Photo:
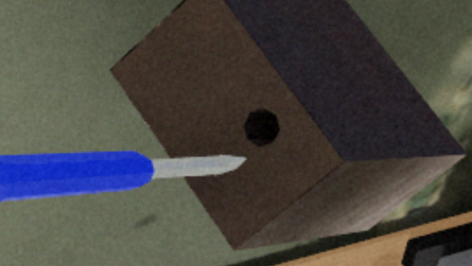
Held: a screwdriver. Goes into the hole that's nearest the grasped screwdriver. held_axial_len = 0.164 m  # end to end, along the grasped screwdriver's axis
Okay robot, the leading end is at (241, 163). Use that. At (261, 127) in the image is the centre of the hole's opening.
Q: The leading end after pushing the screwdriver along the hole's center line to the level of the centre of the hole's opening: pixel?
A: (281, 161)
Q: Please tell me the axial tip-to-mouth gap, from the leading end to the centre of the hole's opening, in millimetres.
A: 15 mm
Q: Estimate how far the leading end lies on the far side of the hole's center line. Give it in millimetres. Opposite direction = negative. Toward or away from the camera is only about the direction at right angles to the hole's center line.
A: -4
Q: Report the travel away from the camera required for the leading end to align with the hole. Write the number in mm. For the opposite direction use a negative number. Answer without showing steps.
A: 4
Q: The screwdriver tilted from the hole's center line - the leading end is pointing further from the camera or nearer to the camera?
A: nearer
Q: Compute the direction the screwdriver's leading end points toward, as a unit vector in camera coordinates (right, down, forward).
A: [0.71, -0.01, 0.70]
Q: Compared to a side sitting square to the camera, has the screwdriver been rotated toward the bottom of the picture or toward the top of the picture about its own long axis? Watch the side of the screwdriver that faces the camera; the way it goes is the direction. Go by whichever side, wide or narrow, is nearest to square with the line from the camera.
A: up
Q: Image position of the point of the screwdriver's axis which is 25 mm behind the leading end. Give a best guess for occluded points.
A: (150, 169)
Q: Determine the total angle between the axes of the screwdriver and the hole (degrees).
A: 7°
